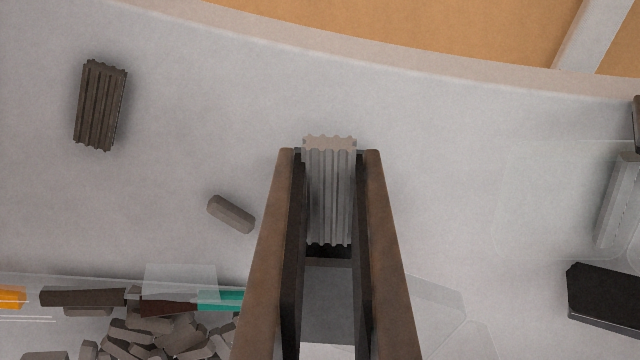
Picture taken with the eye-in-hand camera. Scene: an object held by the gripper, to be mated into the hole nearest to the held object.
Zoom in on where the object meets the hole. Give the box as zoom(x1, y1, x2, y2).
zoom(180, 60, 440, 320)
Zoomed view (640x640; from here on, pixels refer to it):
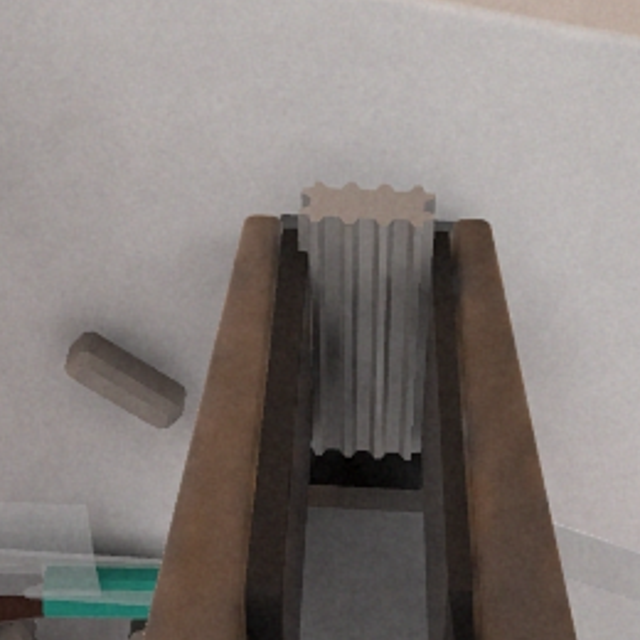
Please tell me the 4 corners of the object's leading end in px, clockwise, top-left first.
x=308, y=411, x=422, y=418, x=420, y=460, x=303, y=454
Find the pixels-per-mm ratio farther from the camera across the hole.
5.5
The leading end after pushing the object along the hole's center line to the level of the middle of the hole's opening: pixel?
x=363, y=478
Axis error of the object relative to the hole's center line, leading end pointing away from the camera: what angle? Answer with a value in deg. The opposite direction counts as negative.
4
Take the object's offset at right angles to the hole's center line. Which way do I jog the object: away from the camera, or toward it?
away
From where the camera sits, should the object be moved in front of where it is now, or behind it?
behind
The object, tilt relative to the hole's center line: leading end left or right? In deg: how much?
left, 1°
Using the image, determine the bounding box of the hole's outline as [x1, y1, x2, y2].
[293, 428, 433, 491]
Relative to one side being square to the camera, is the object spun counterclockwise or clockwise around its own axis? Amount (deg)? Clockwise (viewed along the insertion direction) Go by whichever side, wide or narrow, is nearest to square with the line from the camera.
clockwise, 3°
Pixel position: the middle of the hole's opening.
x=364, y=459
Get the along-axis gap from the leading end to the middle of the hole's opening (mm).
7 mm
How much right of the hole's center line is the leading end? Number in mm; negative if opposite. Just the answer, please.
0
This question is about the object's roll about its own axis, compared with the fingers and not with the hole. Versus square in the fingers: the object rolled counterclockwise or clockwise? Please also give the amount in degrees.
clockwise, 3°
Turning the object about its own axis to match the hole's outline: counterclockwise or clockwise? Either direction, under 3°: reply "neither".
neither
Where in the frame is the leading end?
x=363, y=435
